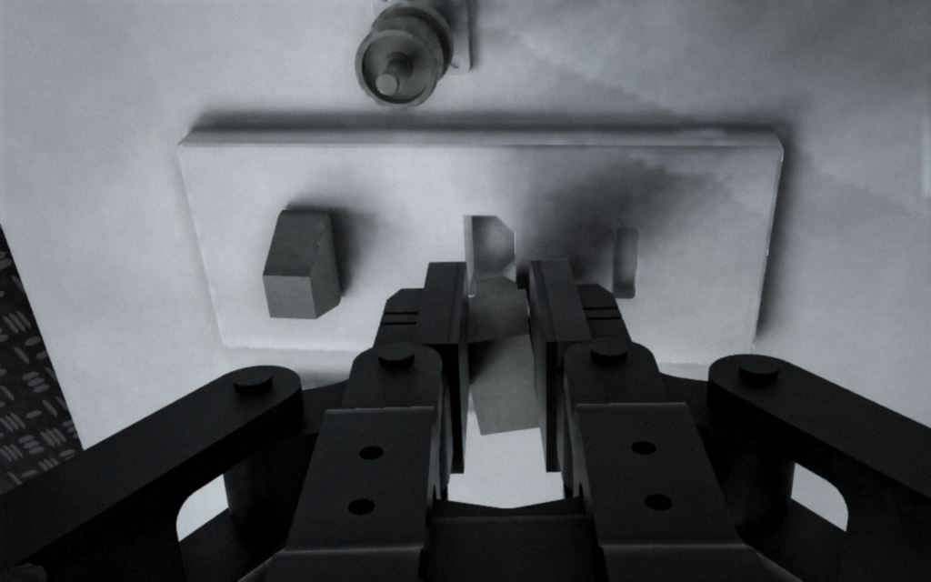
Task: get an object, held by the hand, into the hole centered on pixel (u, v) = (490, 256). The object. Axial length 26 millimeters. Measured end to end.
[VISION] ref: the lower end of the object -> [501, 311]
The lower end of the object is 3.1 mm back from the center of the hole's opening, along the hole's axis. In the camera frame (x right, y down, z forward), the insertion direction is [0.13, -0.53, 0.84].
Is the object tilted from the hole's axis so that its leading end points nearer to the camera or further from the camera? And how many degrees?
3° further

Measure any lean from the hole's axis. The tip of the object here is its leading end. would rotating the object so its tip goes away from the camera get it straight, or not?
no

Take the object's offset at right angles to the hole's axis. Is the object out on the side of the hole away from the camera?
Yes

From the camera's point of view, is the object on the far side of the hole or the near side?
The far side
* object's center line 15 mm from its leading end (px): [502, 352]
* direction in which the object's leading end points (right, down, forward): [0.02, -0.51, 0.86]
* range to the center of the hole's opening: 17.9 cm
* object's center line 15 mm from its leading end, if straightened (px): [494, 354]
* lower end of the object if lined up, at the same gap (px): [488, 264]
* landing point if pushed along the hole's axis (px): [502, 303]
